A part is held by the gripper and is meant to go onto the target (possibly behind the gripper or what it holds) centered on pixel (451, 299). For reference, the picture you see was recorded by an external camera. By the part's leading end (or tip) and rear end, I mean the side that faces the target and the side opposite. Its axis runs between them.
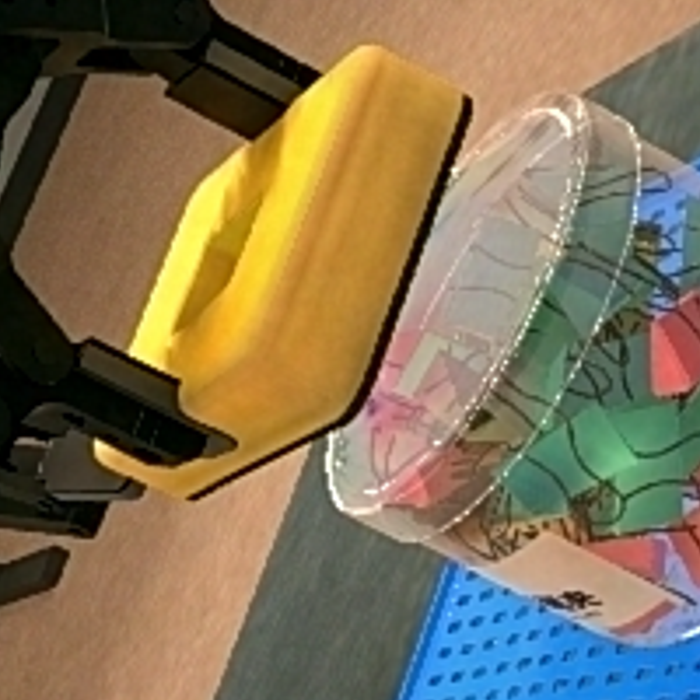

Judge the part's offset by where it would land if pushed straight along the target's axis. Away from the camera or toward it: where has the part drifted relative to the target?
Away from it

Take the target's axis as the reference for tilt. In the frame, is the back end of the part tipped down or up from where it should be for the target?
down

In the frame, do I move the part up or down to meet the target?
up

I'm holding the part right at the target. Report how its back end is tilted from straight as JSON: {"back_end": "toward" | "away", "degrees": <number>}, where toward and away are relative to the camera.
{"back_end": "away", "degrees": 2.7}

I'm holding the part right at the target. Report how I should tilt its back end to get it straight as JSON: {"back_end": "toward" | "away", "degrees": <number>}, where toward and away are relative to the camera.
{"back_end": "toward", "degrees": 2.7}

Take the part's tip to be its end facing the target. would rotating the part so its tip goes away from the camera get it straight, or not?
yes
